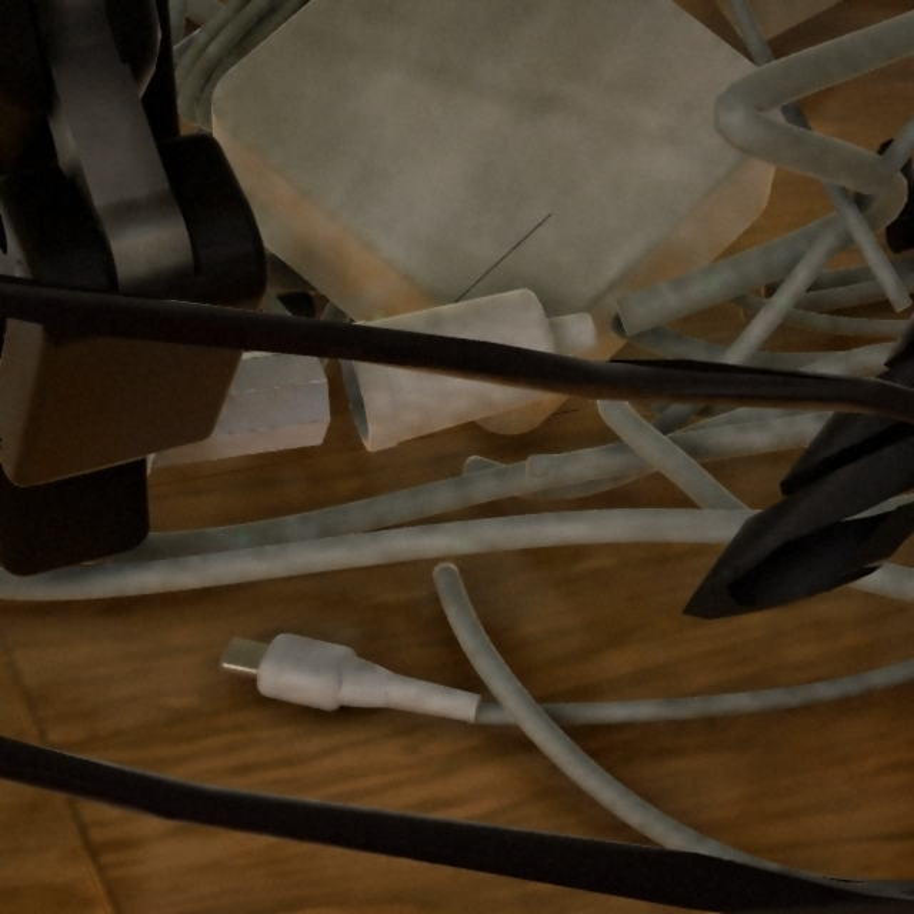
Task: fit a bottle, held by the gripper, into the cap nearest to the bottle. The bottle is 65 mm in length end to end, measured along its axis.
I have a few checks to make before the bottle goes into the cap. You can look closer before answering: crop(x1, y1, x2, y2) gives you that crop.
crop(180, 210, 440, 470)
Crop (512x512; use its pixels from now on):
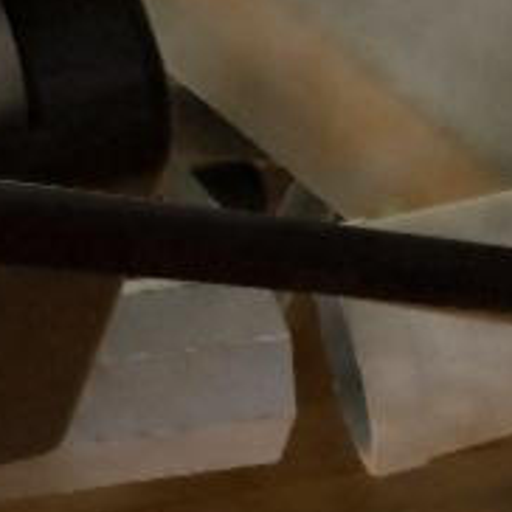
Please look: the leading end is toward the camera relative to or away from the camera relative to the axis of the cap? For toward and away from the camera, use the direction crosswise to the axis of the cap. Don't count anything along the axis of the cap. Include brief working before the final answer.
Leading end at [257, 364], cap at [341, 354]
Gap along the axis ≈ 7.9 mm
Pushed straight in, it lands at [359, 338]
Its miss has a component of 20.8 px toward the camera
Scale that way ≈ 1.68 px/mm
Offset = 20.8 / 1.68 = 12.4 mm
Answer: Toward
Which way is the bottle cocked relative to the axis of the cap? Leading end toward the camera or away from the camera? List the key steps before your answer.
If it were straight, the bottle would be seen about 84° from end-on
It's seen about 68° from end-on
Its back end leans 84 - 68 = 16° toward the camera, so its leading end points away from the camera
Answer: Away
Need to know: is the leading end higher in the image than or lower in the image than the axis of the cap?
Higher
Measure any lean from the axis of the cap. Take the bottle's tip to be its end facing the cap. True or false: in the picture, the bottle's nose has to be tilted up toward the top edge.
True
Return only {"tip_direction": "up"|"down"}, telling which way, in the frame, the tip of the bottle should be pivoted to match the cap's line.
{"tip_direction": "up"}
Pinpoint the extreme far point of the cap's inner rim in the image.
[329, 357]
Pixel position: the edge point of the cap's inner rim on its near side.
[355, 351]
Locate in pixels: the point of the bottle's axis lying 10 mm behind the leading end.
[132, 381]
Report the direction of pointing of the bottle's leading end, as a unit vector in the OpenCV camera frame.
[0.91, -0.13, 0.40]
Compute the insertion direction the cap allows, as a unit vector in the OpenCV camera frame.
[0.96, -0.25, 0.15]
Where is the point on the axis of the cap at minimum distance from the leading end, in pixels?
[242, 379]
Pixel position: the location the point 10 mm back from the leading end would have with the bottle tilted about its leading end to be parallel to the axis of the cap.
[127, 397]
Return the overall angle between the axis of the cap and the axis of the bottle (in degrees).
16 degrees
